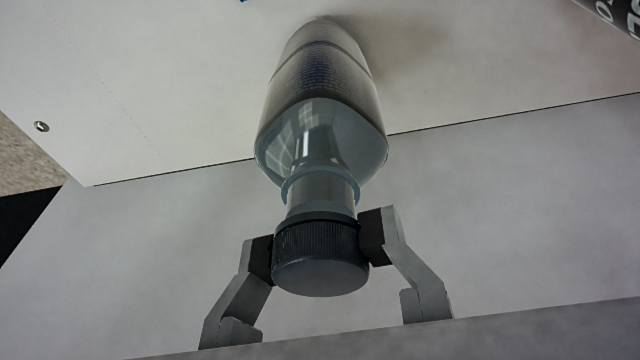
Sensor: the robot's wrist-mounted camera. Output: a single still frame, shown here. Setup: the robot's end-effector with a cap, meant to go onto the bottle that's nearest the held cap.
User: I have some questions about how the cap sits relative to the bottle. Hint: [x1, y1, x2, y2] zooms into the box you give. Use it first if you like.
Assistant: [260, 150, 400, 290]
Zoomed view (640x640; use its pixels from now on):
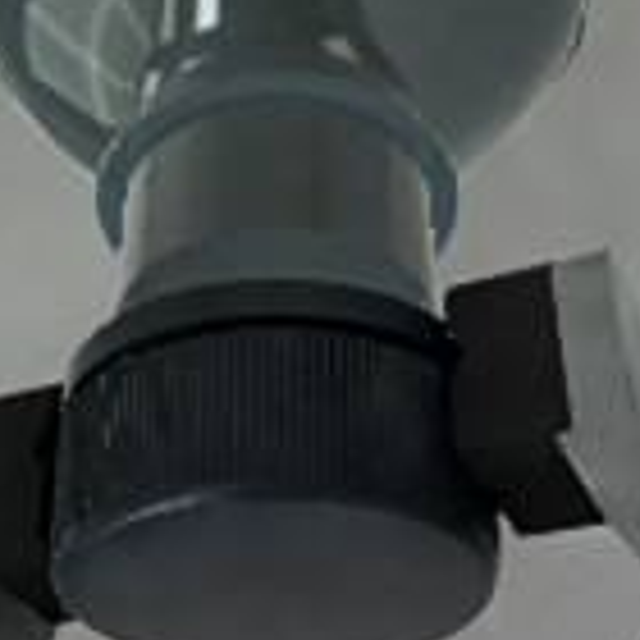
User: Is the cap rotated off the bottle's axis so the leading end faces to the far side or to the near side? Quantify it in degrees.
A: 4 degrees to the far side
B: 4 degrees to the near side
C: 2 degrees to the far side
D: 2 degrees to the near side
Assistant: B
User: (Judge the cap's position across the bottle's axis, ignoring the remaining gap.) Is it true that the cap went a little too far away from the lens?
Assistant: No
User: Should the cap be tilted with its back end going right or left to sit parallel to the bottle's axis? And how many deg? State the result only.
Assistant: 0 degrees
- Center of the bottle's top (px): (276, 334)
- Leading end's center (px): (276, 398)
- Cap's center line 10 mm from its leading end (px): (276, 498)
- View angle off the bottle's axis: 53 degrees
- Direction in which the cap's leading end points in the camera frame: [0.00, -0.77, 0.64]
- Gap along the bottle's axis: 11 mm
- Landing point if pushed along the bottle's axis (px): (276, 303)
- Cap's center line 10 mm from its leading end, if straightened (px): (276, 494)
